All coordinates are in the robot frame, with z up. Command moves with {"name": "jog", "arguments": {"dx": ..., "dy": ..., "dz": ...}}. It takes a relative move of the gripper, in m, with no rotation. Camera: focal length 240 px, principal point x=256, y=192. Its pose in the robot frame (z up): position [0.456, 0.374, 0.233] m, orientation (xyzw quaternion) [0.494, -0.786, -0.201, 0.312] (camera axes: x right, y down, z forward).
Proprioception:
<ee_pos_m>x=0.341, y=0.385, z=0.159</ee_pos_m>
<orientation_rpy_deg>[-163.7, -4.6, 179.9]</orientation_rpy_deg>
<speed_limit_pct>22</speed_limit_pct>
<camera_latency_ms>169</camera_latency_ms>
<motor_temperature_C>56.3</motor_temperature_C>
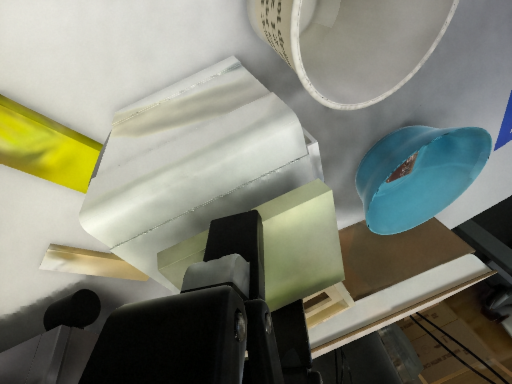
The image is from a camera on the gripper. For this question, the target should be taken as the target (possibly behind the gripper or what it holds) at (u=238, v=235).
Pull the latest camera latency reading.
169 ms
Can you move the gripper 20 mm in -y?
{"name": "jog", "arguments": {"dx": 0.000, "dy": -0.020, "dz": 0.000}}
